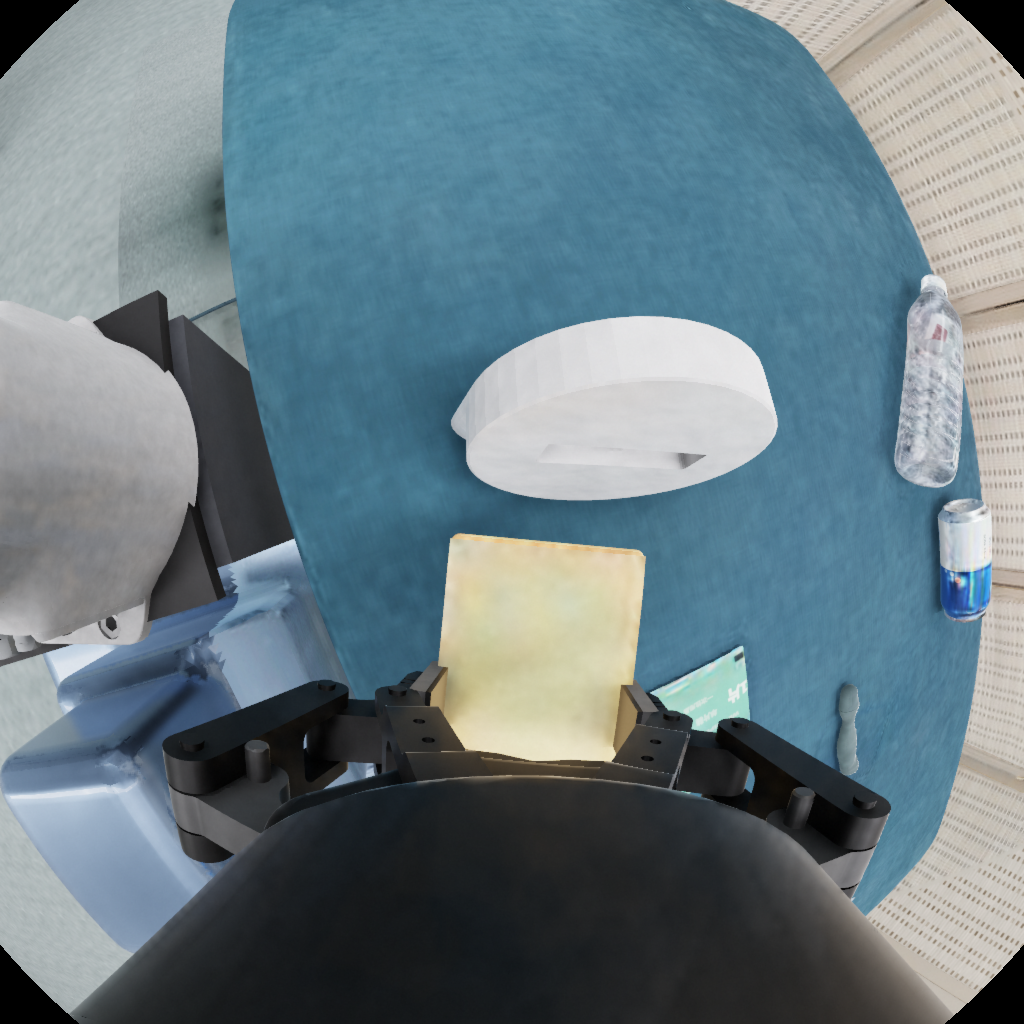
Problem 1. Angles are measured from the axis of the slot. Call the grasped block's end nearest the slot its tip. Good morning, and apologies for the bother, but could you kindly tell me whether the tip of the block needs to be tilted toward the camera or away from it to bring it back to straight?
Away
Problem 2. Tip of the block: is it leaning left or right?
Right.
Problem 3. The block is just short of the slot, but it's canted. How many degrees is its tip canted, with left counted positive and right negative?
-9.9°
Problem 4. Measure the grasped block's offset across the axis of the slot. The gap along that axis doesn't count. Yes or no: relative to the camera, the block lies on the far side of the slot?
No
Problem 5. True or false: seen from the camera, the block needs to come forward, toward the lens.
False
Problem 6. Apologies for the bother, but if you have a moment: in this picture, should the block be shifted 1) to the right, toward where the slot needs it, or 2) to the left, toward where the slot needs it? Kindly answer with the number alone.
1
